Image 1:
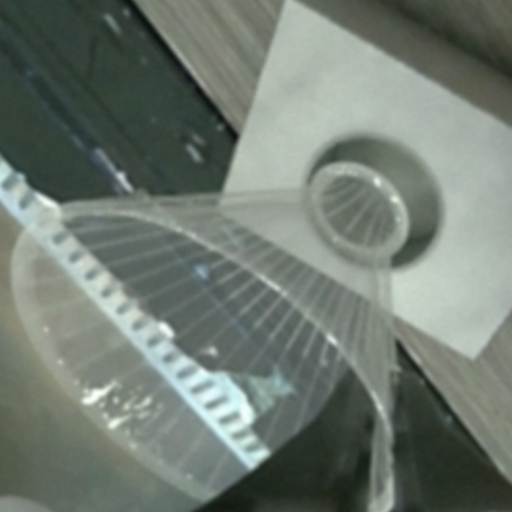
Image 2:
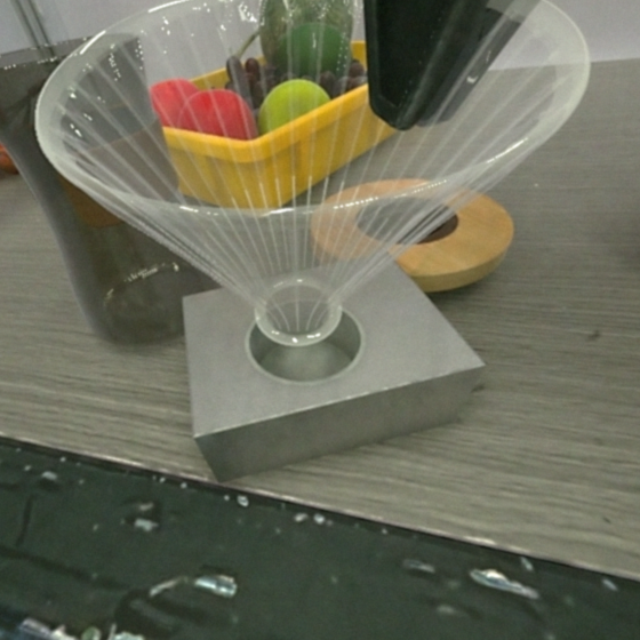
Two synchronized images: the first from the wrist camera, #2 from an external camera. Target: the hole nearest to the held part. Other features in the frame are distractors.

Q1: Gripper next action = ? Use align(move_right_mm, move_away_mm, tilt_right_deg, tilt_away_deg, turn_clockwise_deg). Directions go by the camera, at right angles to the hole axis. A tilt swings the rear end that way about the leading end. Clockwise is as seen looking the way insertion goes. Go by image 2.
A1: align(2.0, -2.9, -1, 11, 0)
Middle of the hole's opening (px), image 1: (371, 206)
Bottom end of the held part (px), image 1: (359, 211)
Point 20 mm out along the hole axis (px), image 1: (348, 232)
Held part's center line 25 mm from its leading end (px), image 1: (319, 256)
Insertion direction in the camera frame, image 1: [0.29, -0.50, 0.82]
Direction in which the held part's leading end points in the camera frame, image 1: [0.39, -0.61, 0.69]
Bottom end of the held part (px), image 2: (297, 310)
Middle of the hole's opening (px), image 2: (303, 337)
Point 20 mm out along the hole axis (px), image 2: (302, 299)
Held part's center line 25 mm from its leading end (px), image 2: (296, 264)
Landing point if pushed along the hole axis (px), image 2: (298, 332)
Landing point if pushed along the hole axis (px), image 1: (371, 196)
